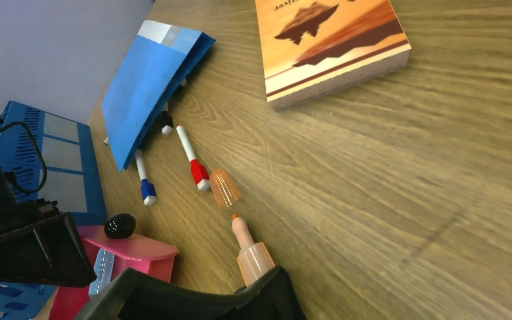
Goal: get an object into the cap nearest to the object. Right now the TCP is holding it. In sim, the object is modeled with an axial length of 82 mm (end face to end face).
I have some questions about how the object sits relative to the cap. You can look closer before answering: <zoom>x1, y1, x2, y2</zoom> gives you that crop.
<zoom>200, 160, 300, 260</zoom>
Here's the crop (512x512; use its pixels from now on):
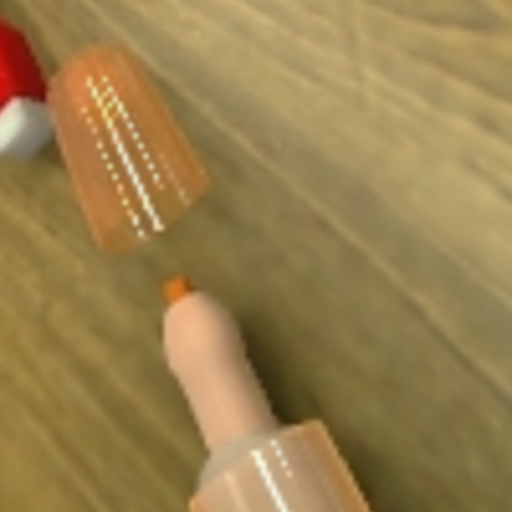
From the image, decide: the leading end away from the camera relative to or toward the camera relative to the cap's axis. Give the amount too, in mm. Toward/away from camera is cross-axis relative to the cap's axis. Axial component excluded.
Unclear from this view: probably between 6.0 mm toward and 5.0 mm away. I'd look again from closer, or from another side.
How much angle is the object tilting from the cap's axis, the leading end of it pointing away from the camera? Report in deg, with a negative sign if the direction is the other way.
2
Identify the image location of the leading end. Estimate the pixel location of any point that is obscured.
(173, 277)
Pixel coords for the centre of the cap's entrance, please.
(154, 215)
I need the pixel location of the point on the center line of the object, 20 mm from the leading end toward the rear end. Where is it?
(219, 382)
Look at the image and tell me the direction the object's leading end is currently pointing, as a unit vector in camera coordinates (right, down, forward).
[-0.45, -0.71, 0.54]
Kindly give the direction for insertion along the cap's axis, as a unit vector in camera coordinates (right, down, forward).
[-0.48, -0.72, 0.50]
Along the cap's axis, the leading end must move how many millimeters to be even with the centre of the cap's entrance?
13.4 mm
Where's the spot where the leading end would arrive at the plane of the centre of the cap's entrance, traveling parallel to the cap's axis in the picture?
(143, 214)
